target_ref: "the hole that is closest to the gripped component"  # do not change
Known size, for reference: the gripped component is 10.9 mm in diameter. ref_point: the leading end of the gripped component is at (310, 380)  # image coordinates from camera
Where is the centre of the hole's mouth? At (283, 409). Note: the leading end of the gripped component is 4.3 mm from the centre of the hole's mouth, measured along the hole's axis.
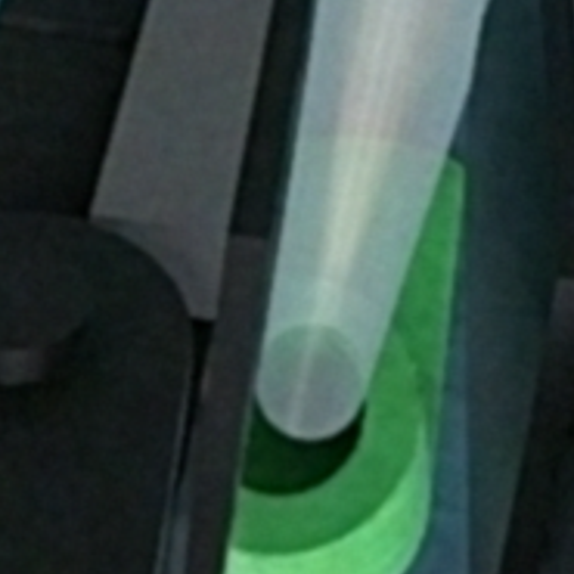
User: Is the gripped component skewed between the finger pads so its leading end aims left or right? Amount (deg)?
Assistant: 0°

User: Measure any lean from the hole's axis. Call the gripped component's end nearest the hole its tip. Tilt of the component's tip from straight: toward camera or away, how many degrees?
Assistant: Away, 8°

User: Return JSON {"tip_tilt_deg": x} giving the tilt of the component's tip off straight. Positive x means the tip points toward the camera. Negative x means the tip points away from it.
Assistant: {"tip_tilt_deg": -8}

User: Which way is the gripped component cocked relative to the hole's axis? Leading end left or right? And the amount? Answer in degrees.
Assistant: Left, 5°

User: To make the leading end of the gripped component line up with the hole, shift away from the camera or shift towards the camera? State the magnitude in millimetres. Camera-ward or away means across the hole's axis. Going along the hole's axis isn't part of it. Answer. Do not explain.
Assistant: Towards, 0.7 mm

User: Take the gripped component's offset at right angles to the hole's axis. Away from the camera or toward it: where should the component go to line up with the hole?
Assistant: Toward it

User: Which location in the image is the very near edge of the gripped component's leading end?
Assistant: (324, 437)

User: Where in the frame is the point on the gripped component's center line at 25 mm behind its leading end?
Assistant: (323, 327)

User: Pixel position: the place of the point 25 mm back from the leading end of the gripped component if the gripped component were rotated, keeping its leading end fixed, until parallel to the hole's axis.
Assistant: (292, 296)

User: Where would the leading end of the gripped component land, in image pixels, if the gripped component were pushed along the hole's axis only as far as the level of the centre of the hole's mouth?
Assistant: (313, 393)
